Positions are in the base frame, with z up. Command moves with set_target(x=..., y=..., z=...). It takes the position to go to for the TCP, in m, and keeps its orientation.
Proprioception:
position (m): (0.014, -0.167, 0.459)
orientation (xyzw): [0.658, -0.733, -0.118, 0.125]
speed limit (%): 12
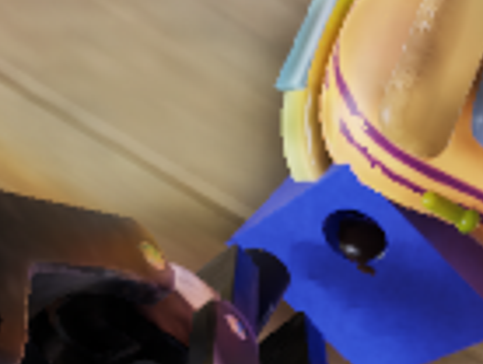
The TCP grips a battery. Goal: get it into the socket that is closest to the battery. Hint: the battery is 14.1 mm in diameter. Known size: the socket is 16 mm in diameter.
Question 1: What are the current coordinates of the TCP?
(0.014, -0.167, 0.459)
